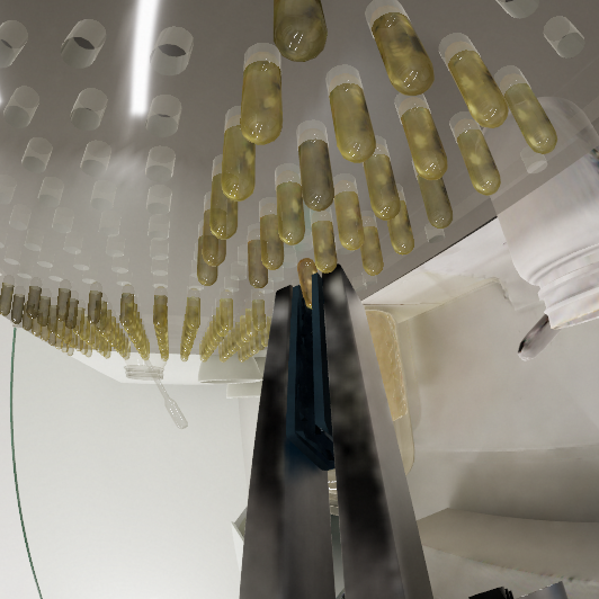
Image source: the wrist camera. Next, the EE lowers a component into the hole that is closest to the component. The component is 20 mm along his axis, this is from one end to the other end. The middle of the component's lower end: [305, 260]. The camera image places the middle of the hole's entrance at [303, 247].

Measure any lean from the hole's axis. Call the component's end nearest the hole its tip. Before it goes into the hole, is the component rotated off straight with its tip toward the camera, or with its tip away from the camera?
It's rotated with its tip away from the camera.

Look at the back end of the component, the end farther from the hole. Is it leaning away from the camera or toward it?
Toward it

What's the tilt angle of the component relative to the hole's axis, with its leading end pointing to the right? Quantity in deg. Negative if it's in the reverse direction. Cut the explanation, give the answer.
-6

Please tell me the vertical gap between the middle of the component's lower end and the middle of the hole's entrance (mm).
3.9

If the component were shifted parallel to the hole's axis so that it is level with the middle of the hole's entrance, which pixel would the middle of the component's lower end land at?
[304, 249]
